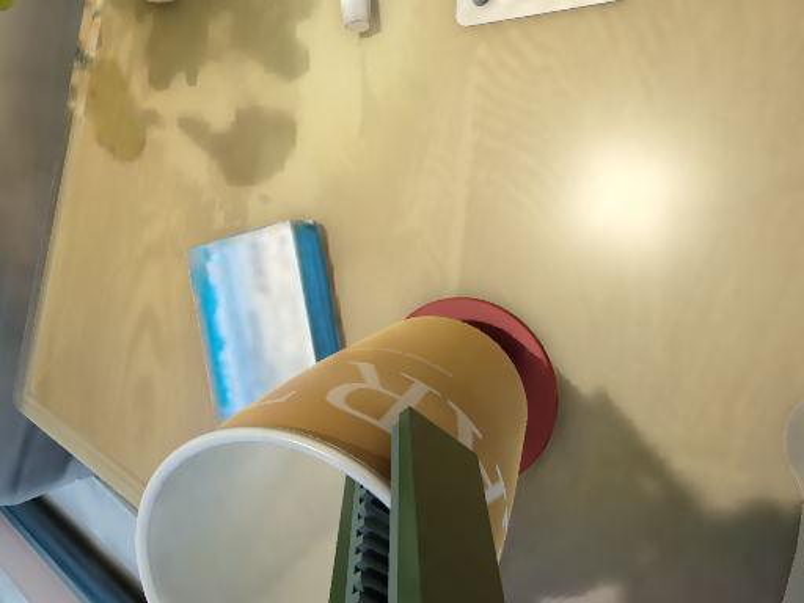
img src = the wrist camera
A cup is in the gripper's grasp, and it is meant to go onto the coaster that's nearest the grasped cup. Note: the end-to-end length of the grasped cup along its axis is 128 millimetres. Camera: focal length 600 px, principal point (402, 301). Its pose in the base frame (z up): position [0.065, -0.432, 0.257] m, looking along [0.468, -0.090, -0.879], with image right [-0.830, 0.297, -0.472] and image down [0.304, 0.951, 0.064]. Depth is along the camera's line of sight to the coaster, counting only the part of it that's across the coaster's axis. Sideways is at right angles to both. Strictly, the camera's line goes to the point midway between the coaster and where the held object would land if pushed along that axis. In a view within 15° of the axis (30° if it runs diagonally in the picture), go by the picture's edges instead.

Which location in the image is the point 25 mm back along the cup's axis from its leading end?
(421, 423)

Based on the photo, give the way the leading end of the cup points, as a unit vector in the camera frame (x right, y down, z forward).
[0.34, -0.23, 0.91]

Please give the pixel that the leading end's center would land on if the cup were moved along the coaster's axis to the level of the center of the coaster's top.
(457, 390)

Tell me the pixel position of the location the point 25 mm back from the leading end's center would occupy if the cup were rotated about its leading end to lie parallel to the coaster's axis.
(412, 412)

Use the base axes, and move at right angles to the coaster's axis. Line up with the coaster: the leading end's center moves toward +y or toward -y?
+y

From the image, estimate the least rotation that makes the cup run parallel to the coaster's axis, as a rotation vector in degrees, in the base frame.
[12, 4, 0]

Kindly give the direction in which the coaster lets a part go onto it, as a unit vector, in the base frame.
[0.00, 0.00, -1.00]

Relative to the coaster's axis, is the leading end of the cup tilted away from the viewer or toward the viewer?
Away

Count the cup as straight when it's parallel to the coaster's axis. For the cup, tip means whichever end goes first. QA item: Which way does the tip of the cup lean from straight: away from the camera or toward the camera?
The tip leans 2° away from the camera.

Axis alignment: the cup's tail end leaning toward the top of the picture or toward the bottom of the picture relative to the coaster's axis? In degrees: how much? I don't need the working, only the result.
12° down
